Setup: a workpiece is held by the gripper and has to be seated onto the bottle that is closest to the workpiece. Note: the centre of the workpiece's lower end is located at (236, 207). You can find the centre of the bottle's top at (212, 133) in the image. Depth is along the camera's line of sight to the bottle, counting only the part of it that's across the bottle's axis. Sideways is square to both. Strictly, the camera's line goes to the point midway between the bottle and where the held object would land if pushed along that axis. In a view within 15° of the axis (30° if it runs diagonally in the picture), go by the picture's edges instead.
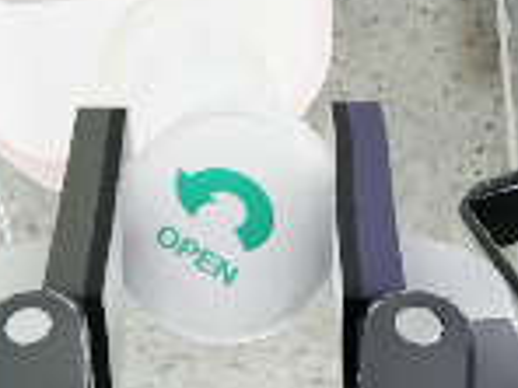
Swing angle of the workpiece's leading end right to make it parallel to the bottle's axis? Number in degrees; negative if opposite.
-4

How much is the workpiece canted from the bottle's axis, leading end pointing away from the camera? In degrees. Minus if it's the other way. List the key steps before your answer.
Leading end at (236, 207)
20 mm back along its center line: (232, 225)
If it were straight, that would be at (270, 289)
The difference has a component of 61.5 px towards the camera
At about 6.24 px/mm, that's 61.5 / 6.24 = 9.9 mm
Its tail end leans asin(9.9 / 20) = 30° that way, so its leading end points away from the camera
So: 30

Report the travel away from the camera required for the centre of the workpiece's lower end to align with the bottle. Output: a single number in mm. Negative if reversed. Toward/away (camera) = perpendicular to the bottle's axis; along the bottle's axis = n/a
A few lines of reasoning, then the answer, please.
Leading end at (236, 207), bottle at (212, 133)
Gap along the axis ≈ 16.7 mm
Pushed straight on, it lands at (212, 150)
Its miss has a component of 15.6 px away from the camera
Scale that way ≈ 5.44 px/mm
Offset = 15.6 / 5.44 = 2.9 mm
So: -2.9
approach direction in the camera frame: [-0.19, -0.35, 0.92]
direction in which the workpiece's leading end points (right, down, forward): [0.07, 0.09, 0.99]
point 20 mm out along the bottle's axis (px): (241, 201)
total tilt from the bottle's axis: 30°
